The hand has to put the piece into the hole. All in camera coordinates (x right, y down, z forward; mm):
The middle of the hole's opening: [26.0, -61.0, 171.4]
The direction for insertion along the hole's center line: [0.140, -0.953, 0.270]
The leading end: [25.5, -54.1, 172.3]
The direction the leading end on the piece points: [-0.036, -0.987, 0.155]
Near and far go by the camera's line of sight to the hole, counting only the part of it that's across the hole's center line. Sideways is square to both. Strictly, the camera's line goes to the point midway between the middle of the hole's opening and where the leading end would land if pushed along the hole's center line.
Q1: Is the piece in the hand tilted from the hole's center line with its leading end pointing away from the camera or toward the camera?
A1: Toward

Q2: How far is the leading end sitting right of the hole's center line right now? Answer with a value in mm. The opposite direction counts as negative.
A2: 0.2

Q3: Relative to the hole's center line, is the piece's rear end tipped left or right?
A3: Right

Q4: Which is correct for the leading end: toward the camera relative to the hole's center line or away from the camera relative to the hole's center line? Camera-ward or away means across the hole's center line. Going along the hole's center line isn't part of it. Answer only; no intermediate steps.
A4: Away
